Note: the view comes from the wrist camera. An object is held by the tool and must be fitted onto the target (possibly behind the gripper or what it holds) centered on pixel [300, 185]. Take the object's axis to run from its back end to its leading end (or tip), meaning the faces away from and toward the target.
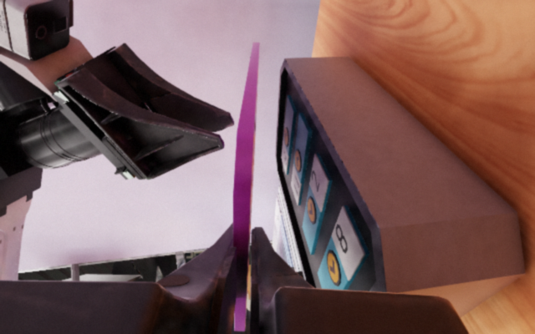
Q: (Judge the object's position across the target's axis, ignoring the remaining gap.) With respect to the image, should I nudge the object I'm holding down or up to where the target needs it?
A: down
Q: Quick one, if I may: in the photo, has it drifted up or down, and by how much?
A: Up, 24.6 mm
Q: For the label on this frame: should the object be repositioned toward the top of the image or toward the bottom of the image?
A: Bottom
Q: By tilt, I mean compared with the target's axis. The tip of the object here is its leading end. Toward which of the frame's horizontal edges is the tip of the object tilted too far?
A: Toward the bottom edge
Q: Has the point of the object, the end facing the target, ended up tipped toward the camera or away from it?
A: Toward the camera
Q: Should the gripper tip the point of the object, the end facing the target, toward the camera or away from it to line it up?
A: Away from it
